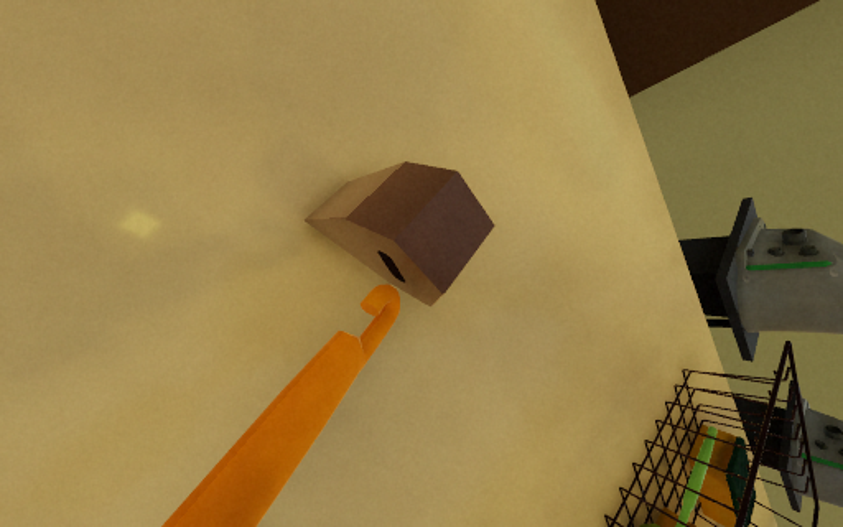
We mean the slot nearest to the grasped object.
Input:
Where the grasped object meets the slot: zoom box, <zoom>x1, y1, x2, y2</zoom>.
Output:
<zoom>200, 200, 490, 490</zoom>
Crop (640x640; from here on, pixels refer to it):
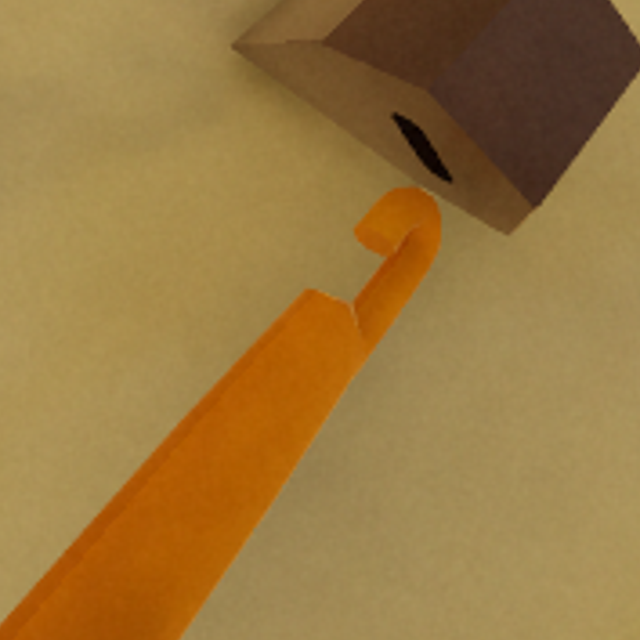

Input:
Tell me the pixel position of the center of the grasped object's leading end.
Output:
(430,204)

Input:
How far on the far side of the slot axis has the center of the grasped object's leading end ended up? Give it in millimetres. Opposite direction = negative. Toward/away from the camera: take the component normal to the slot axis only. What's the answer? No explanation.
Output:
3.2

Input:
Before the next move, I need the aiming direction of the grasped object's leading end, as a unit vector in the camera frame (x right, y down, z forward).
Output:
[0.44, -0.58, 0.69]

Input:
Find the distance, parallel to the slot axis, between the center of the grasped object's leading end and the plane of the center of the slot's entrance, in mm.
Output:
5.4 mm

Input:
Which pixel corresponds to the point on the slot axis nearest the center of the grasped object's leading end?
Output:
(401,174)

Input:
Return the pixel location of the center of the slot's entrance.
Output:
(423,149)

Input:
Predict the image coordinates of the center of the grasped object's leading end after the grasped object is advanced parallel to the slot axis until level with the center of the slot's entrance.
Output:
(451,179)

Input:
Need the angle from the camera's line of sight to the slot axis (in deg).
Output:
75°

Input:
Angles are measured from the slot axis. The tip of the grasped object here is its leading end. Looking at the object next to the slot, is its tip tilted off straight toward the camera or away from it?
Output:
Its tip is tilted off away from the camera.

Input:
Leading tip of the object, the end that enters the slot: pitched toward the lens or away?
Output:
Away

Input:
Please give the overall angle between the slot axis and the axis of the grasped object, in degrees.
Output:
23°
